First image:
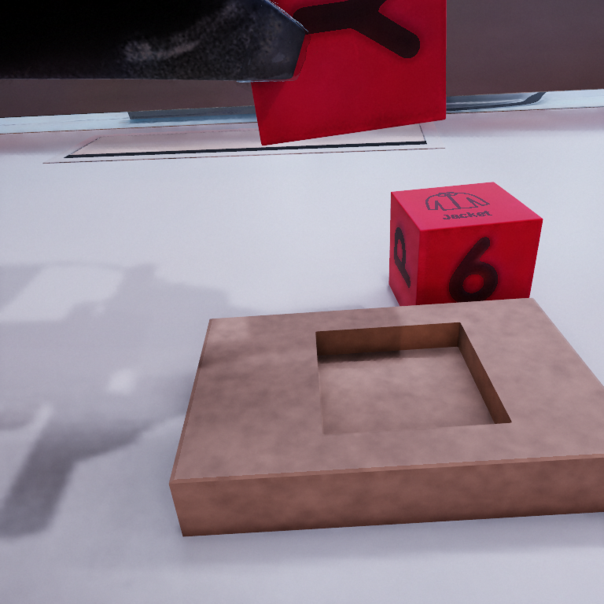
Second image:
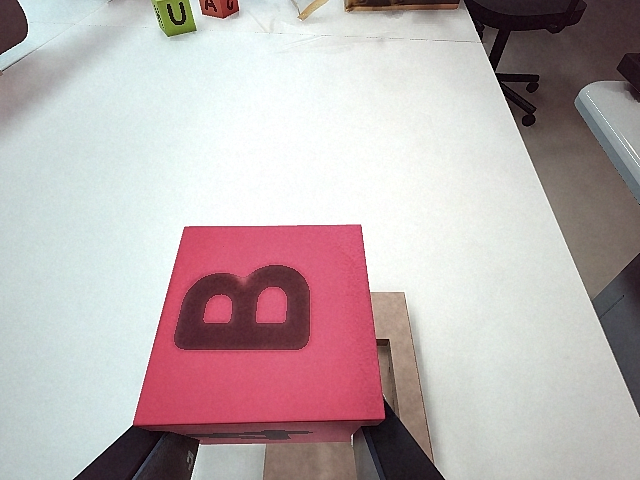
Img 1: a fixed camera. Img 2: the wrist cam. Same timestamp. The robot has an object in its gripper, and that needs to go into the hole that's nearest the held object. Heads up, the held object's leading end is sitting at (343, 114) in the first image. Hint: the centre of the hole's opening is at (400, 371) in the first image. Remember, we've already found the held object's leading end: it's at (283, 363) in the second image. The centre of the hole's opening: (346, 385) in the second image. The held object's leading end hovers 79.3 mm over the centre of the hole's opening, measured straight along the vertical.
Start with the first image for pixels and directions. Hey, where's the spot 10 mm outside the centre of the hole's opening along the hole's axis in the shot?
(401, 346)

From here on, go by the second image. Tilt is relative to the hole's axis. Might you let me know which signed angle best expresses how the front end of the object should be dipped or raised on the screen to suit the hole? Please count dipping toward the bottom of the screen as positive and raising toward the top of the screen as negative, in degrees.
+4°

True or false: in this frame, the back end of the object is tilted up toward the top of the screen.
False

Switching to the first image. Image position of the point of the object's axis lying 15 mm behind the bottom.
(338, 62)

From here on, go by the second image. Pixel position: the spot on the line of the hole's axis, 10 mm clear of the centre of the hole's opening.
(347, 379)

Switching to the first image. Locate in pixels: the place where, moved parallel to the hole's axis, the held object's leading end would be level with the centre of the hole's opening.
(348, 329)

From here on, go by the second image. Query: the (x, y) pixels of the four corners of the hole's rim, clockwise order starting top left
(299, 338), (389, 338), (403, 441), (295, 440)

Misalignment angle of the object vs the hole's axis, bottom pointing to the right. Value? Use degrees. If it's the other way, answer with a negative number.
-1

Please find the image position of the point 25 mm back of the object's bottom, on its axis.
(277, 340)

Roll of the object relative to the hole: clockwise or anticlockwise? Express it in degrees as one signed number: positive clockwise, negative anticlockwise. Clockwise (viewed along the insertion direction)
-1

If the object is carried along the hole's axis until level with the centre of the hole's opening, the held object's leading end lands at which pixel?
(296, 413)

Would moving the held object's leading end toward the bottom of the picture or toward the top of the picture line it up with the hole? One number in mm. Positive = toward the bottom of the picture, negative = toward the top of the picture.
-15

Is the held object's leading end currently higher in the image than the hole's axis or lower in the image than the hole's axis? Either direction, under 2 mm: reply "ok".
Lower

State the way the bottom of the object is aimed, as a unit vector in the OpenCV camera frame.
[-0.01, 0.58, 0.82]

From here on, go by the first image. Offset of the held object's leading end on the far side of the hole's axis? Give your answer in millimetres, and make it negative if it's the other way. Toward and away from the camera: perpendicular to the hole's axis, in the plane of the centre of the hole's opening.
+26

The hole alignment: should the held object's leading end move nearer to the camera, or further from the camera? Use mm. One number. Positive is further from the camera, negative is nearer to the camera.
-26
